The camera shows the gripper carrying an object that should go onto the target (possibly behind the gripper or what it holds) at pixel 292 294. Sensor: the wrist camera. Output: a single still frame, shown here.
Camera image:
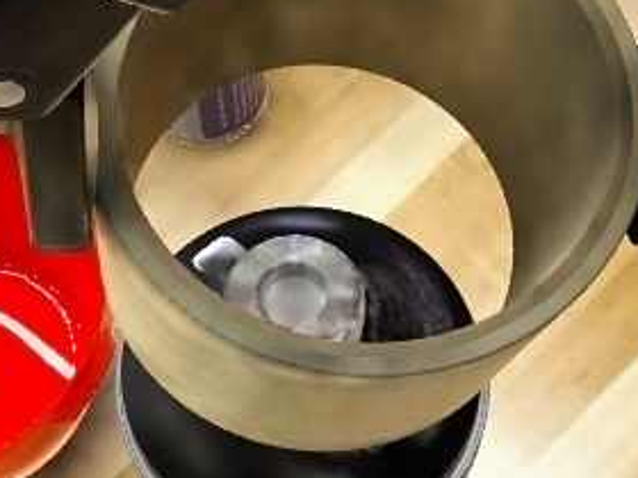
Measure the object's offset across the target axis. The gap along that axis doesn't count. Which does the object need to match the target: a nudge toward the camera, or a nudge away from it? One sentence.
It needs a nudge away from the camera.

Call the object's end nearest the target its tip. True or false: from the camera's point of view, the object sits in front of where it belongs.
True

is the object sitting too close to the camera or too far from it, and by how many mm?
too close to the camera, 3.4 mm

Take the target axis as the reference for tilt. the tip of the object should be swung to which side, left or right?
right

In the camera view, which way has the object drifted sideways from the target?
To the right

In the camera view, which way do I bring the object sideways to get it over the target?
To the left

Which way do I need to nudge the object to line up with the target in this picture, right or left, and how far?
Left, 4.0 mm

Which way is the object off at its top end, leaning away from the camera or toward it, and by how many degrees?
Toward the camera, 7°

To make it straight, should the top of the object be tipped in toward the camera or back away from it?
It should be tipped 7 degrees back away from the camera.

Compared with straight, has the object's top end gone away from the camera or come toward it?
Toward
